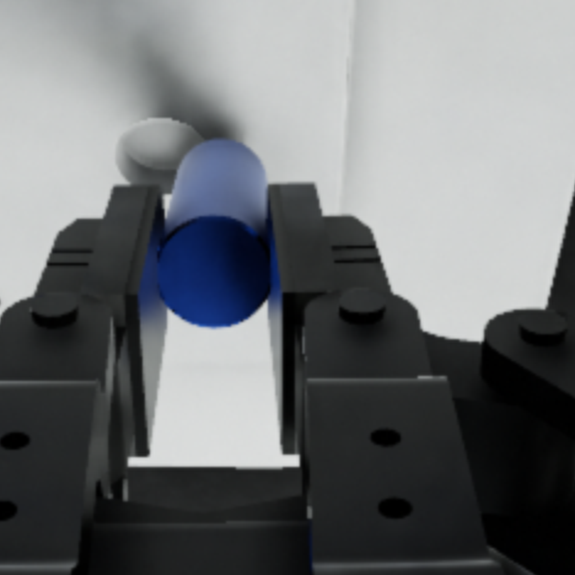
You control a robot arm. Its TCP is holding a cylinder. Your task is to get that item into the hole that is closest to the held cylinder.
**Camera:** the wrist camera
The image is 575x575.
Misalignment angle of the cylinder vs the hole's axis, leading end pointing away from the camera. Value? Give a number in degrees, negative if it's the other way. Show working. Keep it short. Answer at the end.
If it were straight, the cylinder would be seen about 38° from end-on
It's seen about 14° from end-on
Its rear end leans 38 - 14 = 24° towards the camera, so its leading end points away from the camera
Answer: 24
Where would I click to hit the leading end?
(221, 182)
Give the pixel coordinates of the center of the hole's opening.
(161, 157)
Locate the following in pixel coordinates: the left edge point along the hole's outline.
(114, 153)
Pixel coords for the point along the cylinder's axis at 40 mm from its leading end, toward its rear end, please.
(215, 253)
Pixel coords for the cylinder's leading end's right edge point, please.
(267, 186)
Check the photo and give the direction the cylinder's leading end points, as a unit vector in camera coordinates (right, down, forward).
[-0.04, -0.22, 0.97]
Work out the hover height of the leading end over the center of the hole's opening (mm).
6.5 mm
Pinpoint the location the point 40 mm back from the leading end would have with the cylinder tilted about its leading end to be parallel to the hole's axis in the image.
(215, 349)
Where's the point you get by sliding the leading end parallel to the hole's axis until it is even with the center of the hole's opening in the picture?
(222, 160)
